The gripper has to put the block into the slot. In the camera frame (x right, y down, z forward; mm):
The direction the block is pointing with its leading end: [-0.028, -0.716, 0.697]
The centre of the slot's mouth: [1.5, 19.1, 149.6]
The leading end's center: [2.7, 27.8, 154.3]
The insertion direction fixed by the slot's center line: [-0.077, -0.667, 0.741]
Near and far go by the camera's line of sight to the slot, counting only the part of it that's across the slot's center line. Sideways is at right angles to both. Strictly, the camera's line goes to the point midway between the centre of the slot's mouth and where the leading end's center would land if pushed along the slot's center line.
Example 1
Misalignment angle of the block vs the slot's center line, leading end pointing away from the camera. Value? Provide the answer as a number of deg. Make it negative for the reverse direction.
-4
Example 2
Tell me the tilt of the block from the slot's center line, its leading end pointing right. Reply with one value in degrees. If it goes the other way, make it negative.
+3
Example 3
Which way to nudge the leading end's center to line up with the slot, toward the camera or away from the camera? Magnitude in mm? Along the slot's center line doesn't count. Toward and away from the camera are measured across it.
toward, 10 mm
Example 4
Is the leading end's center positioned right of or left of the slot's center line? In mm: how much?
0 mm
